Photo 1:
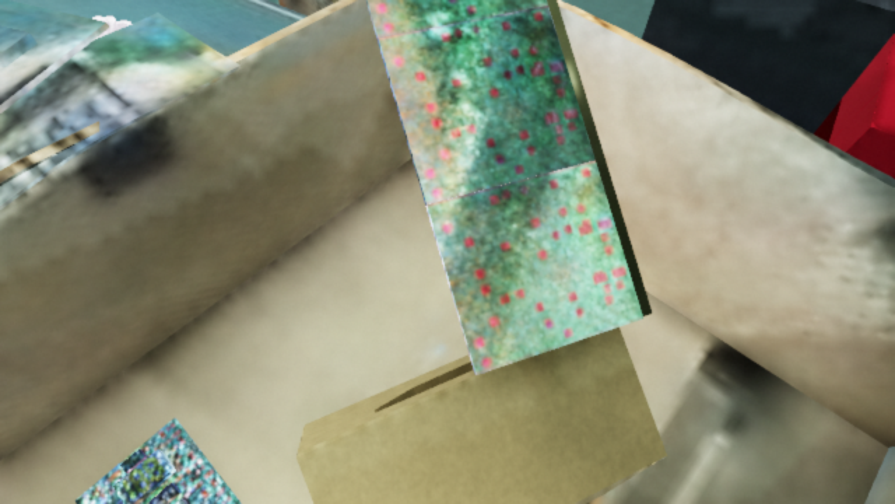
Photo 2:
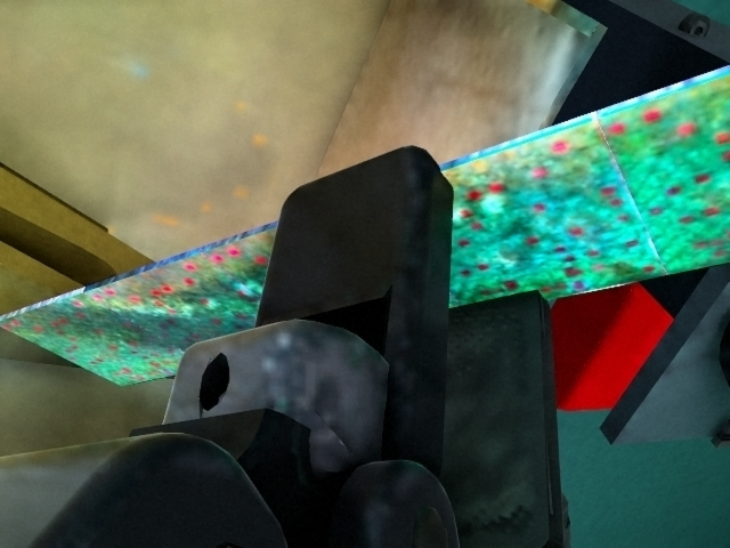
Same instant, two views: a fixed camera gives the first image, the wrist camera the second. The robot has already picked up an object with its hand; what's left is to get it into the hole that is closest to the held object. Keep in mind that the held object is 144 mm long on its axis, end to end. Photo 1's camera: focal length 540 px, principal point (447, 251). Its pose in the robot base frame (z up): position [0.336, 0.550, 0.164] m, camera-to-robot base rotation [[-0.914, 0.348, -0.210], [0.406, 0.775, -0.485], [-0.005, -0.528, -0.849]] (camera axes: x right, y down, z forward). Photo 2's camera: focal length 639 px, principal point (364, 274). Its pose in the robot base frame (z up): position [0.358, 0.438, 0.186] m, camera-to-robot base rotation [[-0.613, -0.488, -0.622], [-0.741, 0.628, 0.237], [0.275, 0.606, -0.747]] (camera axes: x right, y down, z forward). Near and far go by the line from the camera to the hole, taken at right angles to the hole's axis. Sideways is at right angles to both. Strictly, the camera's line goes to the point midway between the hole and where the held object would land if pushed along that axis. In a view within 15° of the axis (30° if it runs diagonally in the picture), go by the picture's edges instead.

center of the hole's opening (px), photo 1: (462, 369)
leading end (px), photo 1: (566, 342)
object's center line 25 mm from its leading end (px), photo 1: (524, 201)
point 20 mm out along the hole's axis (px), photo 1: (426, 275)
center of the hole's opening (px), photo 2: (37, 241)
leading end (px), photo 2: (71, 351)
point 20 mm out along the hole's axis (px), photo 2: (87, 214)
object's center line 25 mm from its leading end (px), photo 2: (149, 331)
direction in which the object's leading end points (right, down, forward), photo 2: [-0.83, 0.22, 0.51]
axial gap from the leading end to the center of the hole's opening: 1.6 mm
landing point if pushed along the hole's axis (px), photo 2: (67, 353)
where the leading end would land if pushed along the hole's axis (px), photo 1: (569, 351)

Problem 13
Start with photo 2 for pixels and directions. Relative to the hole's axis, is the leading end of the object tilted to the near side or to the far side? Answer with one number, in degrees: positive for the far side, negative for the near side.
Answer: -4

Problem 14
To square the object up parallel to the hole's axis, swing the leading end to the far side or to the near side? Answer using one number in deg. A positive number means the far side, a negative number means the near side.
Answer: 4

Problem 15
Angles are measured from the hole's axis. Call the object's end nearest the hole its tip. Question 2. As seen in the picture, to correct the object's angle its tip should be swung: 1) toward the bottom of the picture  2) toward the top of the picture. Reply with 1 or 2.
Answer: 1

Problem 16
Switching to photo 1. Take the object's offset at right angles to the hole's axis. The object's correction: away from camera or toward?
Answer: Away from the camera.
